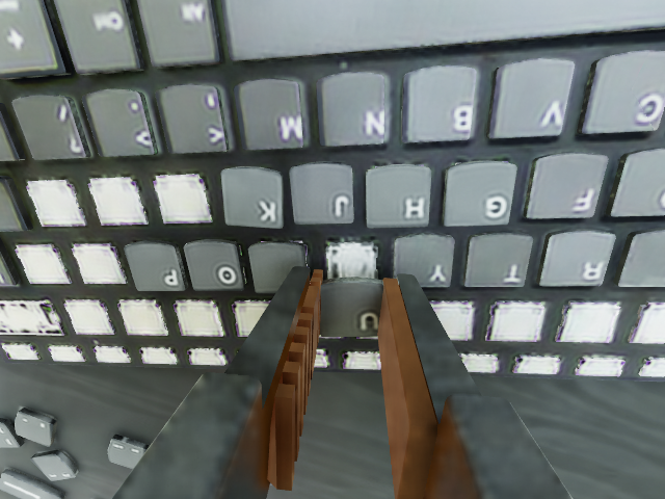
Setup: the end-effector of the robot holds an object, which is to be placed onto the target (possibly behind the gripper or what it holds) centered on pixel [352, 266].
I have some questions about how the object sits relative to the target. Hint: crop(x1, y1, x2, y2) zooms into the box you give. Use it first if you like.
crop(270, 220, 420, 370)
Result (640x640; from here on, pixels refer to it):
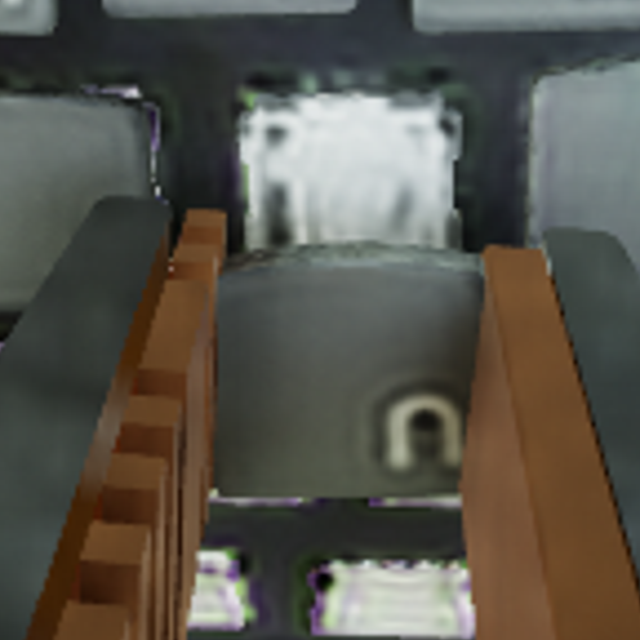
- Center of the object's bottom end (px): (345, 364)
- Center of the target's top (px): (351, 197)
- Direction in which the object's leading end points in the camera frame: [0.07, -0.43, 0.90]
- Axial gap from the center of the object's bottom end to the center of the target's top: 15.0 mm
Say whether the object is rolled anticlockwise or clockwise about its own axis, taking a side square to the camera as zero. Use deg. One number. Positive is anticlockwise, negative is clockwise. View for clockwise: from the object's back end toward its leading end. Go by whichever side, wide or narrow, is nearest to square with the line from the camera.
4
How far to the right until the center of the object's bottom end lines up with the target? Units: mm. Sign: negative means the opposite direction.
-0.4
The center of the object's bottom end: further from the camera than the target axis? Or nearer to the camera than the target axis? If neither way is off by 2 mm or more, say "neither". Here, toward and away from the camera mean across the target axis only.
Further
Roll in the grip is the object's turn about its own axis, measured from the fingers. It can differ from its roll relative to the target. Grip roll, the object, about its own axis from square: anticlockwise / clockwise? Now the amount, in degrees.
Anticlockwise, 7°
